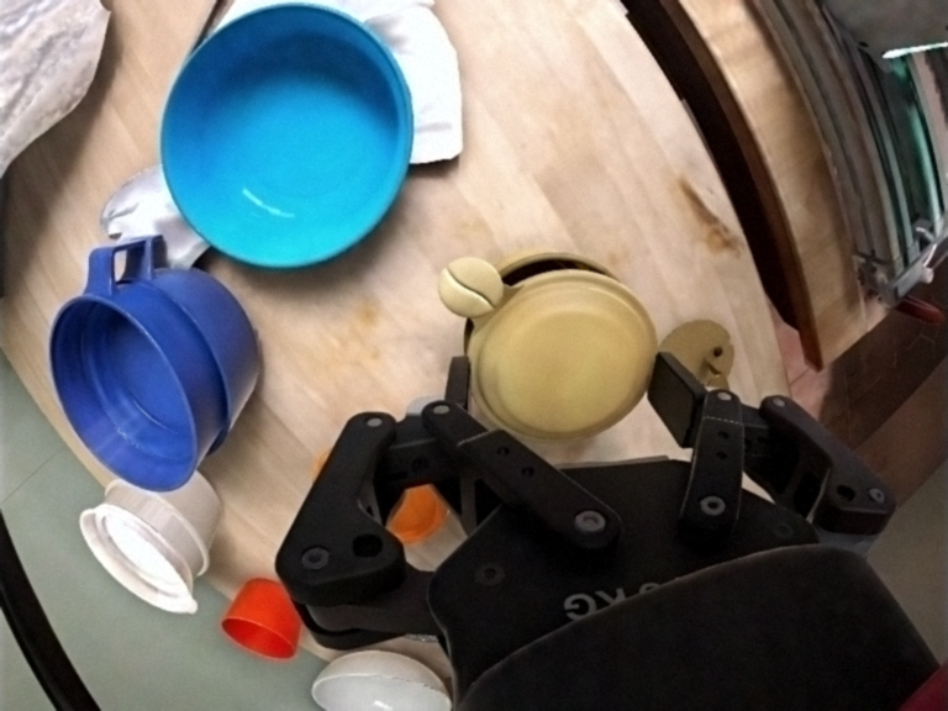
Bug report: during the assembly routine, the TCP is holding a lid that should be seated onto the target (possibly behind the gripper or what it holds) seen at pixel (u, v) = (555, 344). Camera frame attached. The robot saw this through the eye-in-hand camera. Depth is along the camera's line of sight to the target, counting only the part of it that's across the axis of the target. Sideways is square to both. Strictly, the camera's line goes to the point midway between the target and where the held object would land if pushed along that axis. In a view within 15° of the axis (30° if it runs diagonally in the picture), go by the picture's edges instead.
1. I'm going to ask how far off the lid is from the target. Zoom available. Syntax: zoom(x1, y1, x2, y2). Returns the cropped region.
zoom(350, 180, 710, 540)
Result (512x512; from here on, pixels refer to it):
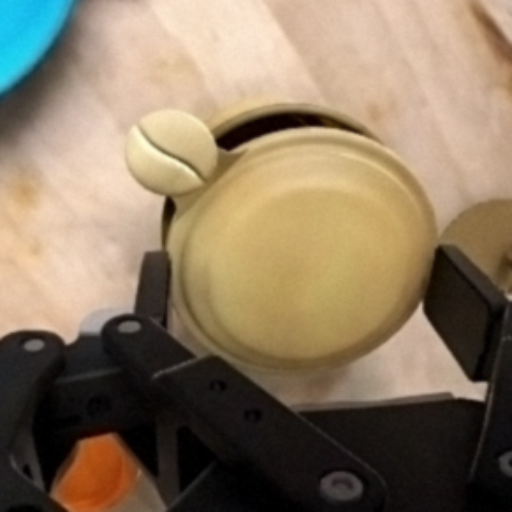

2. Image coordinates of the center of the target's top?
[291, 233]

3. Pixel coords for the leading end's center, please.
[304, 262]

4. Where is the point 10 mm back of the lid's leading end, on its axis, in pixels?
[311, 282]

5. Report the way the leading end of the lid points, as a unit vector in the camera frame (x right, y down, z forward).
[0.01, -0.48, 0.88]

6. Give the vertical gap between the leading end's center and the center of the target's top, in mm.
6 mm

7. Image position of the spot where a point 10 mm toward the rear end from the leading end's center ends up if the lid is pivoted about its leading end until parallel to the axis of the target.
[312, 278]

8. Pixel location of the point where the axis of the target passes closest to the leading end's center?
[295, 242]

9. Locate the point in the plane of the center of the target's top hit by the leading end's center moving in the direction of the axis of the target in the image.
[300, 253]

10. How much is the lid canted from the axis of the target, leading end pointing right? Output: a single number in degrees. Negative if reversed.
3

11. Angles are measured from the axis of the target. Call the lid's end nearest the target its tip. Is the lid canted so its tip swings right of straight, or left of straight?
Right

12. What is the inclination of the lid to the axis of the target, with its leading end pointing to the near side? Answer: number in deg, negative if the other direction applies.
4

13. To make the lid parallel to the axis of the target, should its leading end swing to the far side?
yes

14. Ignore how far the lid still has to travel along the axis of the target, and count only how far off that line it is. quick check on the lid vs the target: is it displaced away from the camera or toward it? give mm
away from the camera, 7 mm
